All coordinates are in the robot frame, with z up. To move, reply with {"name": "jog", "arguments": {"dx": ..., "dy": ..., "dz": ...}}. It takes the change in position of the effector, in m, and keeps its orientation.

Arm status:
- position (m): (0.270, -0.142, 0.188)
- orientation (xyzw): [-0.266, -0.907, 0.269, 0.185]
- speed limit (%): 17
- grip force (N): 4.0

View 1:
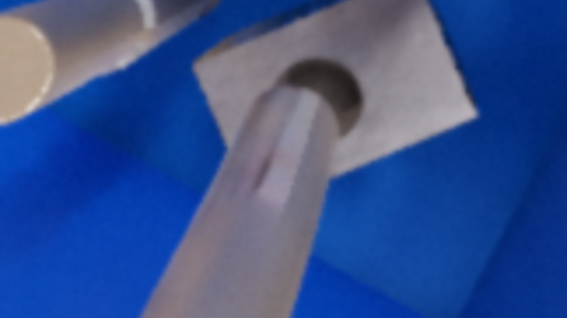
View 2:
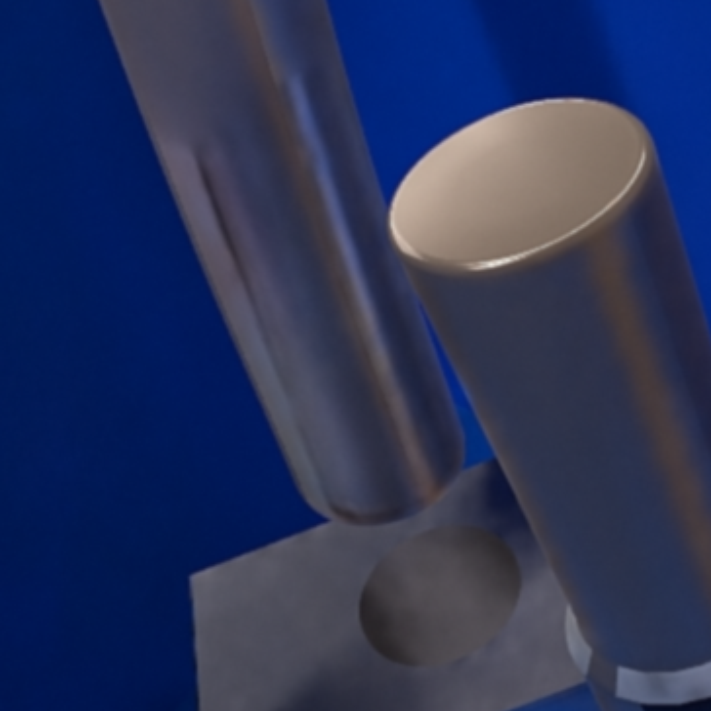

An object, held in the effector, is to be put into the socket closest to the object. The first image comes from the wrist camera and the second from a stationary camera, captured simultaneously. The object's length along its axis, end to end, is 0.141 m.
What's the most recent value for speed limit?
17%
